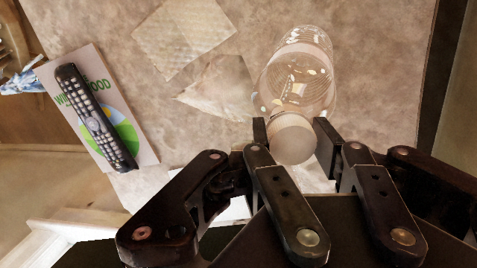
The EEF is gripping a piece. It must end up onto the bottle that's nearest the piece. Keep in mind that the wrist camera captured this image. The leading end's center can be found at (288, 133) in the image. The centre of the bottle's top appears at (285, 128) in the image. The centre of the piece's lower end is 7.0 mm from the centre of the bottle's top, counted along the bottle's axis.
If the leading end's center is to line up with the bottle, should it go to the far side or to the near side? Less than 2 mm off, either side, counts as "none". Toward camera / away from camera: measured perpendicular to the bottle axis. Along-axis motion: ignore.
none

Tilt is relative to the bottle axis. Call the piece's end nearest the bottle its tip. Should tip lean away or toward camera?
toward

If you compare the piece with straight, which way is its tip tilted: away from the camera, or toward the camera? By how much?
Away from the camera, 5 degrees

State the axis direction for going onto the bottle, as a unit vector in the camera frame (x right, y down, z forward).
[0.27, -0.51, 0.82]

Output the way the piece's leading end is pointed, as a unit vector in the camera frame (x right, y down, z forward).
[0.00, -0.48, 0.88]

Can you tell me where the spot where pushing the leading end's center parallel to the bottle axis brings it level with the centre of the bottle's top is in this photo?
(289, 127)

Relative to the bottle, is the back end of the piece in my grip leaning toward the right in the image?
Yes

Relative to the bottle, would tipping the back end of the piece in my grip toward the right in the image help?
No

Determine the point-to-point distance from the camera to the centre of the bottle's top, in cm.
17.7 cm

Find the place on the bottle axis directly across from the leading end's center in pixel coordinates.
(284, 133)

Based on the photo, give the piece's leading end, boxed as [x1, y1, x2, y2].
[263, 110, 313, 154]

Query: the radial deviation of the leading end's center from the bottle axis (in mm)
2.7

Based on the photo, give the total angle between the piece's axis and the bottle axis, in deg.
16
